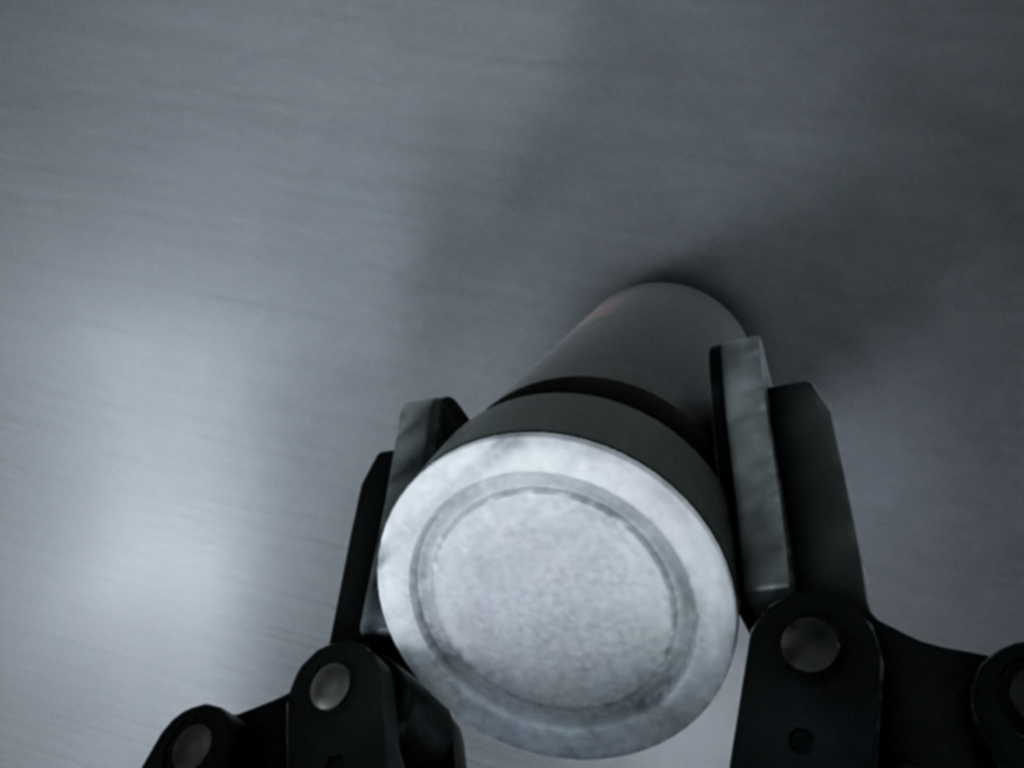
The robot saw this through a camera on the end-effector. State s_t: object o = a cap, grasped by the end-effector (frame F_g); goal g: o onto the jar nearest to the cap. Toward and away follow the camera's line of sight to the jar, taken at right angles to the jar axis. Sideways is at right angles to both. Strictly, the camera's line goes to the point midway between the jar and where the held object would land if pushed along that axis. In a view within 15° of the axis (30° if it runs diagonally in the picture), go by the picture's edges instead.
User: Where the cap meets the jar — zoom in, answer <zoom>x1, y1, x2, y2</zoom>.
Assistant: <zoom>310, 180, 890, 760</zoom>
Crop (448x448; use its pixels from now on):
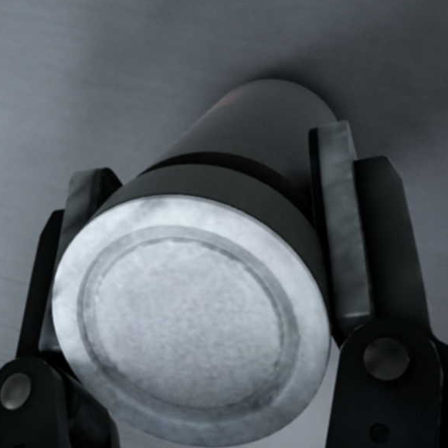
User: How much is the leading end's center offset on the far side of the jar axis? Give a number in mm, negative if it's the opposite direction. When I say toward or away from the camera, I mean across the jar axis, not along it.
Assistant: 0
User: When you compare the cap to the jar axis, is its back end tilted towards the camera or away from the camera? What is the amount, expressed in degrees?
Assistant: Away, 4 degrees
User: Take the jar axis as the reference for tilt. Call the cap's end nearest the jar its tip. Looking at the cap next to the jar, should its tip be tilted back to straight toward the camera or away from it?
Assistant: Its tip should be tilted back away from the camera.
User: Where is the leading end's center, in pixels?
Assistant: (202, 285)
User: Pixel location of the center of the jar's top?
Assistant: (213, 267)
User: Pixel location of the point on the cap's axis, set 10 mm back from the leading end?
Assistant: (188, 319)
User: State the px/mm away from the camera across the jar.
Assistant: 5.4
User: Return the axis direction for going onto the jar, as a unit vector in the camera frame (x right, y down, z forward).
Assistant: [0.27, -0.24, 0.93]
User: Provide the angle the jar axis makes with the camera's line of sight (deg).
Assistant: 25 degrees
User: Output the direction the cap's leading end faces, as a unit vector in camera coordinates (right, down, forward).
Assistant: [0.27, -0.32, 0.91]
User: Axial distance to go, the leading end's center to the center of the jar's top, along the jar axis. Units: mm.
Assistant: 8 mm
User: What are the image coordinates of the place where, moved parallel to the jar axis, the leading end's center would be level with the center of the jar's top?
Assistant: (212, 265)
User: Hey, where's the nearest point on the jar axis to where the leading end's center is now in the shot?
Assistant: (204, 287)
